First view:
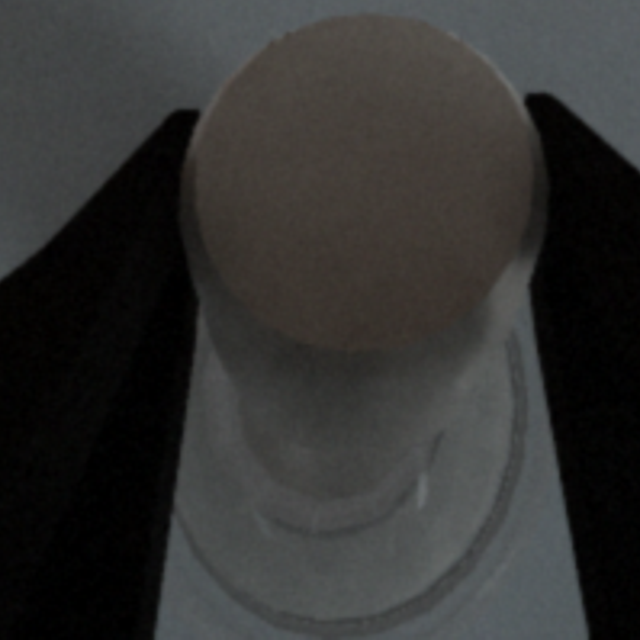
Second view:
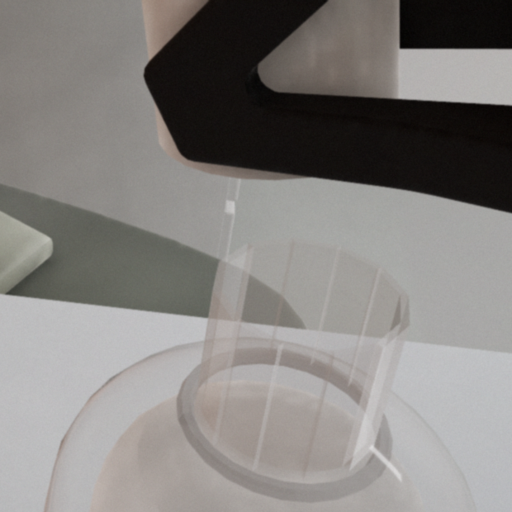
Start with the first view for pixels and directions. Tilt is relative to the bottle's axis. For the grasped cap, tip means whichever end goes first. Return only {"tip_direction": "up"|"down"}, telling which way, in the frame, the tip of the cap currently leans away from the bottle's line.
{"tip_direction": "down"}

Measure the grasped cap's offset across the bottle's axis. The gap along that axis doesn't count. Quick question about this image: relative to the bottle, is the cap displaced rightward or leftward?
It's displaced rightward.

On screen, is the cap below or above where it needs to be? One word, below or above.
above
